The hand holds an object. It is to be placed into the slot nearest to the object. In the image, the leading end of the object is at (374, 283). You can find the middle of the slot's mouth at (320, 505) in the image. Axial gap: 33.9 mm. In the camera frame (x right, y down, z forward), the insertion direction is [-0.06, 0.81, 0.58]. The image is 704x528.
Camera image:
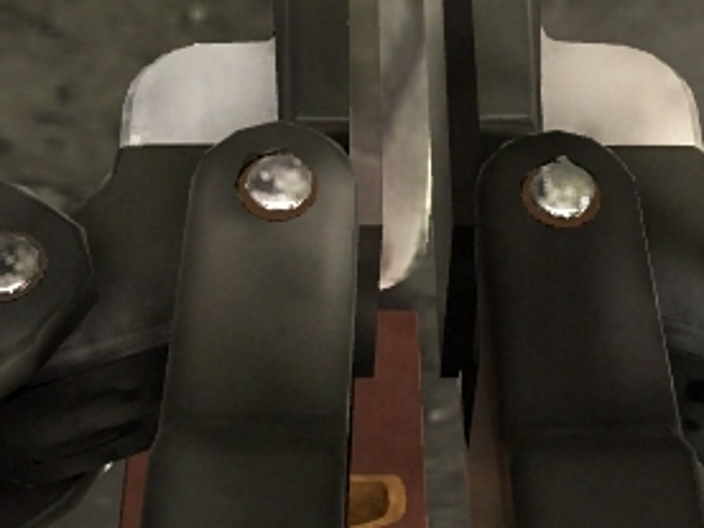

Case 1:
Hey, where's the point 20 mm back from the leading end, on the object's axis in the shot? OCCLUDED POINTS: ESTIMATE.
(380, 187)
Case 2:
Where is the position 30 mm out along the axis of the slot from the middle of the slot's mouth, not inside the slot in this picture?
(326, 341)
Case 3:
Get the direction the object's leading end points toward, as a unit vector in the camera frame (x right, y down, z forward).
[-0.06, 0.67, 0.74]
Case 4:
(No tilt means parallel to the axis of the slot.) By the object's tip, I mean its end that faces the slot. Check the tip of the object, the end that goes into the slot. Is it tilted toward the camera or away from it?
Away from it
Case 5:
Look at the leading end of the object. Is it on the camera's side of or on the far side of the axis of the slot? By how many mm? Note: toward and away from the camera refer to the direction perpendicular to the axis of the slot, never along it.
5.9 mm to the far side
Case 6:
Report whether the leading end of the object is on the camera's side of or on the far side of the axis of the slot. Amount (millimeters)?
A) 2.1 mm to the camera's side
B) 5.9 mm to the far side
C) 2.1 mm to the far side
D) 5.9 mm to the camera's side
B
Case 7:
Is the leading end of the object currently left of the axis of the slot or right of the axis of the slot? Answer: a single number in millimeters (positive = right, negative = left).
5.2
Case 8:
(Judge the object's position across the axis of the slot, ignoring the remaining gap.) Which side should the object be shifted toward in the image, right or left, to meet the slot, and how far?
Left, 5.2 mm
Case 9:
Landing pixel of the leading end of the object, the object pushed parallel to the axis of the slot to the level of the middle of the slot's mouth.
(363, 468)
